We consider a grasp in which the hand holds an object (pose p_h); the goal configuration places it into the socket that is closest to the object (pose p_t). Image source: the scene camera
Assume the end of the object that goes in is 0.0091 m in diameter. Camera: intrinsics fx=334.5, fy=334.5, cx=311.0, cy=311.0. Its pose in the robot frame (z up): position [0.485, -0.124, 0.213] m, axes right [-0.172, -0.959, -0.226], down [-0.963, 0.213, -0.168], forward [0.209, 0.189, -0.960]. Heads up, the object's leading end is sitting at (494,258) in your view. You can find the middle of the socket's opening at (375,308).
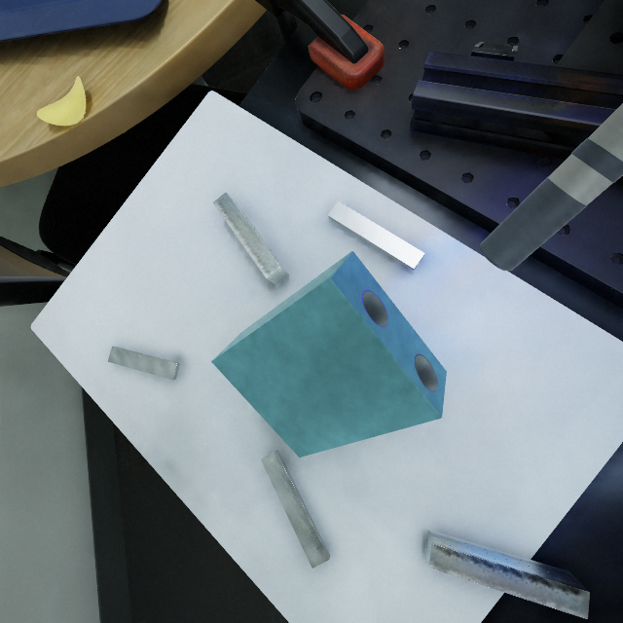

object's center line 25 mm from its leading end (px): (602,158)

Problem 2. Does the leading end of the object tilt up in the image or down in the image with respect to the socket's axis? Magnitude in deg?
down, 16 deg

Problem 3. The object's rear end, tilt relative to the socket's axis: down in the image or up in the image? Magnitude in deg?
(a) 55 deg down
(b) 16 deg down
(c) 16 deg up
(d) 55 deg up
c

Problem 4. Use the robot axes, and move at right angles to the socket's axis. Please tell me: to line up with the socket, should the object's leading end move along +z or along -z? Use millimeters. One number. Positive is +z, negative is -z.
0

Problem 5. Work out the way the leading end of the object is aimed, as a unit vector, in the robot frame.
[-0.39, 0.67, -0.63]
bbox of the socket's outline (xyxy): [362, 291, 387, 325]
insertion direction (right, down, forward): [-0.67, 0.44, 0.59]

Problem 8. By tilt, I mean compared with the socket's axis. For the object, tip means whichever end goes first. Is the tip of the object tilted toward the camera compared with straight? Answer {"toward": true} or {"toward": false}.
{"toward": false}

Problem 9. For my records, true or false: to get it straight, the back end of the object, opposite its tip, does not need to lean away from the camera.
False
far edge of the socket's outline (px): (383,304)
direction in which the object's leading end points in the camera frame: [-0.44, 0.63, 0.65]
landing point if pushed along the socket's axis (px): (381,319)

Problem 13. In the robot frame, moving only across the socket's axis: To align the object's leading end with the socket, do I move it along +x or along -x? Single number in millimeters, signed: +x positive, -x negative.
3
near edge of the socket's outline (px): (367,312)

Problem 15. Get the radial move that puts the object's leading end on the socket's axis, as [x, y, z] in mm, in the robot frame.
[3.4, 0.9, 0.2]
